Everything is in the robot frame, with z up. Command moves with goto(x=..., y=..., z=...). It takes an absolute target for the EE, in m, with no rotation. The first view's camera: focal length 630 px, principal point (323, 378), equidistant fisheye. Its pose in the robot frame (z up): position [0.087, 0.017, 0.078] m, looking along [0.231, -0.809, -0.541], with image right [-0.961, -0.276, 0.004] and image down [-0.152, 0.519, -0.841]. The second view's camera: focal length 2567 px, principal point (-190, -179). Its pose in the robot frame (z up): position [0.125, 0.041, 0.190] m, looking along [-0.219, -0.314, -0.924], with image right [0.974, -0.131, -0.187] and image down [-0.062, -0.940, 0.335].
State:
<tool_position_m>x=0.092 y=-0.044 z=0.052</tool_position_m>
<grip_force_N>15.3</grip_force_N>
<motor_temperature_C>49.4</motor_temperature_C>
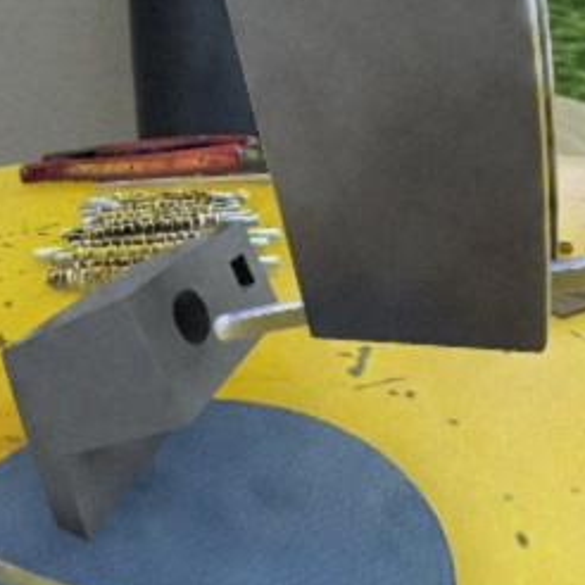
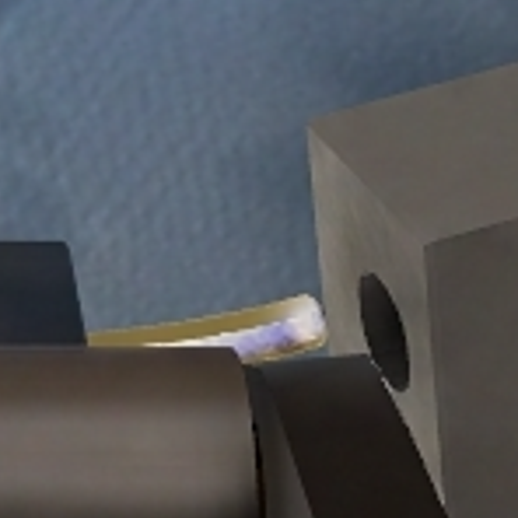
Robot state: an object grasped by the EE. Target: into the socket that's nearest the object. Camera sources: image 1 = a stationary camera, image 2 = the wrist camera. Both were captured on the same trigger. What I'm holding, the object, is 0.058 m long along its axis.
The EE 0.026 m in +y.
goto(x=0.092, y=-0.018, z=0.052)
